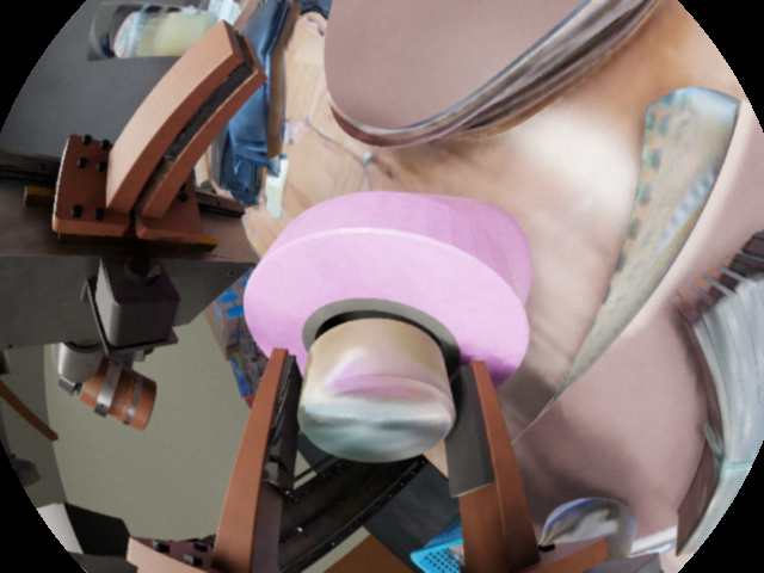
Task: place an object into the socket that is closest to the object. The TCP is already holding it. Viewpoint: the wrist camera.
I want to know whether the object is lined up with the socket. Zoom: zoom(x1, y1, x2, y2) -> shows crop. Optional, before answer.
zoom(280, 240, 500, 460)
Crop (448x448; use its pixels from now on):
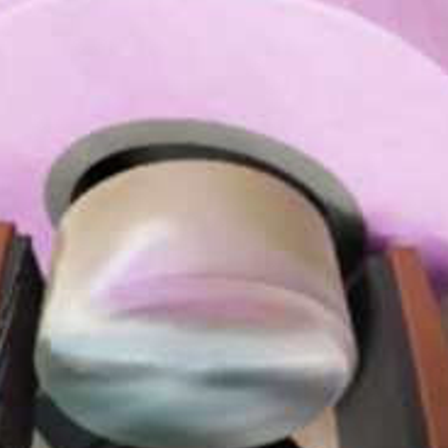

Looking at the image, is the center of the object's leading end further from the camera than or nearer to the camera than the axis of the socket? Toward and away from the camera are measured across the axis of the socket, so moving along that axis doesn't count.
Nearer

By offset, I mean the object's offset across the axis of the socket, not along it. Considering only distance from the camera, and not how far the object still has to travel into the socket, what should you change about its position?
Move it farther from the camera

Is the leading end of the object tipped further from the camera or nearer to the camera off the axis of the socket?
Further

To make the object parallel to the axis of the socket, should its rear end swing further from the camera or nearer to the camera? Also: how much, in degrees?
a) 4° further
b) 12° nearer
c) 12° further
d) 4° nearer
c

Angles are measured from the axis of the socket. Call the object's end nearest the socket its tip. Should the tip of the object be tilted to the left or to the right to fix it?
The tip should be tilted to the right.

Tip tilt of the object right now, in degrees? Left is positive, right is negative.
+9°
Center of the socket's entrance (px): (201, 239)
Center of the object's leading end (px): (193, 275)
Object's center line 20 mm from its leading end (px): (195, 378)
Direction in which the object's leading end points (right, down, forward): [-0.03, -0.52, 0.85]
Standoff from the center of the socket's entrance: 9.5 mm
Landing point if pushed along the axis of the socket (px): (201, 228)
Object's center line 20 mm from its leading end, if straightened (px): (171, 387)
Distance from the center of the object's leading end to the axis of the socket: 3.5 mm
